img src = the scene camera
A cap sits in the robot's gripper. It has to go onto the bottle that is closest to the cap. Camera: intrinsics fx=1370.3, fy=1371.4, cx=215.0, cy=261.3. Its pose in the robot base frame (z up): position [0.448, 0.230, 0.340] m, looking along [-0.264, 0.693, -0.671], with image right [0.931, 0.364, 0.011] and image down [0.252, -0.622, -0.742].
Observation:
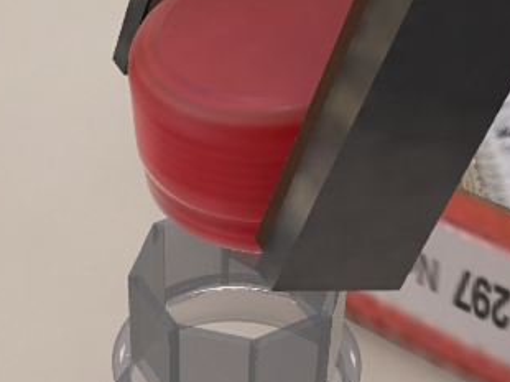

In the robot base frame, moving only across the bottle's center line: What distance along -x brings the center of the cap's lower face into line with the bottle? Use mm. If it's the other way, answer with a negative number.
3.5
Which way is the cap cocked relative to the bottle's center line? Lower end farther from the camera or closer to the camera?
farther
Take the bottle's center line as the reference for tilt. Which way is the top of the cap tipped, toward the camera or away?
toward
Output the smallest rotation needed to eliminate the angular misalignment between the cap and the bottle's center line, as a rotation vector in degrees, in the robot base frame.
[-4, 5, 0]
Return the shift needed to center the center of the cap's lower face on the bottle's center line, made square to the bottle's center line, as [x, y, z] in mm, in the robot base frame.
[-3.5, -3.5, 0.0]
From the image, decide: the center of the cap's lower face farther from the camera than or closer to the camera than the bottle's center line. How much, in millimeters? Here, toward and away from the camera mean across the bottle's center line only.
farther, 2.2 mm
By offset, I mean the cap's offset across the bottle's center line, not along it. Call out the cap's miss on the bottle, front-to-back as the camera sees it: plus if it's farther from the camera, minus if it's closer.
+2.2 mm
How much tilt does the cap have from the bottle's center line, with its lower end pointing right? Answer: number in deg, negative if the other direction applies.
6
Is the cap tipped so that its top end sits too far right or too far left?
left
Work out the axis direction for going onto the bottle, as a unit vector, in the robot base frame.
[0.00, 0.00, -1.00]
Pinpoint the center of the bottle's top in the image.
(240, 268)
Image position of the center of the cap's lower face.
(282, 160)
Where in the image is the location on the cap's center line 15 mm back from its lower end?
(274, 52)
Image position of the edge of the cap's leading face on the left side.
(146, 165)
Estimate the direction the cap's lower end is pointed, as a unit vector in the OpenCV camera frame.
[0.09, 0.72, 0.69]
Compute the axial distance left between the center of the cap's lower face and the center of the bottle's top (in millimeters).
15.0 mm
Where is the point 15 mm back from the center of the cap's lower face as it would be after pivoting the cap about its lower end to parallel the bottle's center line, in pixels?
(288, 49)
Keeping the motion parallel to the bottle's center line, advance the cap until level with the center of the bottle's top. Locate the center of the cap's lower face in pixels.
(277, 257)
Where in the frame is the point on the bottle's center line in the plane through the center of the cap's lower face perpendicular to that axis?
(243, 170)
